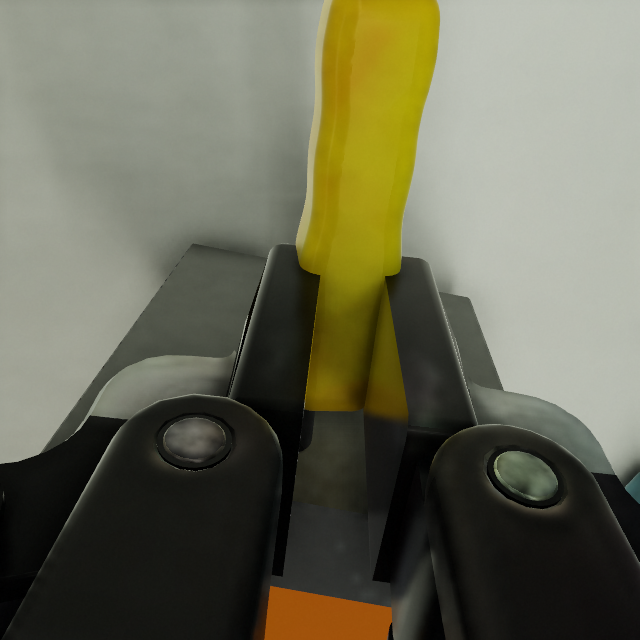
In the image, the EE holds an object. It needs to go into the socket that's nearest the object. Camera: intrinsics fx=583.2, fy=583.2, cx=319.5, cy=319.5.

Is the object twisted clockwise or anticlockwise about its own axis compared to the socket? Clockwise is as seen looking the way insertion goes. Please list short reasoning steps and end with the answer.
Across its leading end, its midline runs from (291, 393) to (363, 395)
Matched to the socket, that would run from (291, 390) to (363, 399)
So it's rolled about 10° anticlockwise
Answer: anticlockwise

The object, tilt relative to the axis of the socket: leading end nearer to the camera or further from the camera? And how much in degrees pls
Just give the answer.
0 degrees

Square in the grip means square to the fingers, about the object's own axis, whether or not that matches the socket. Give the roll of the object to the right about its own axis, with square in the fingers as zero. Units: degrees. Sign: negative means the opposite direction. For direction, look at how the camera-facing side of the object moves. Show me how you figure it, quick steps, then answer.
Across its leading end, its midline runs from (291, 393) to (363, 395)
Square in the fingers, that would run from (291, 390) to (363, 398)
So it's rolled about 9° to the right
Answer: 9

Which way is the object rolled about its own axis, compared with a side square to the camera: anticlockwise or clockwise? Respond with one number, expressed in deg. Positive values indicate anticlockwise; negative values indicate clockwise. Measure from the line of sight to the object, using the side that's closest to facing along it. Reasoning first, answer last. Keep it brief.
Across its leading end, its midline runs from (291, 393) to (363, 395)
Square to the camera, that would run from (291, 389) to (363, 399)
So it's rolled about 12° anticlockwise
Answer: 12

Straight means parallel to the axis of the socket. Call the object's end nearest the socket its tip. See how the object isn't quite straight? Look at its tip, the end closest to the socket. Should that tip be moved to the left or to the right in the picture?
Left

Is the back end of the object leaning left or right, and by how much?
Left, 4°
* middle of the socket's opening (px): (262, 412)
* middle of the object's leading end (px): (327, 394)
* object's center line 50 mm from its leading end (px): (379, 18)
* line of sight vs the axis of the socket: 52 degrees
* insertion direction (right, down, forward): [-0.18, 0.86, 0.47]
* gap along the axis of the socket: 5.0 mm
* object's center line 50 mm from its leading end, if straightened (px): (414, 24)
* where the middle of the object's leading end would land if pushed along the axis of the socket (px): (321, 421)
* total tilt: 4 degrees
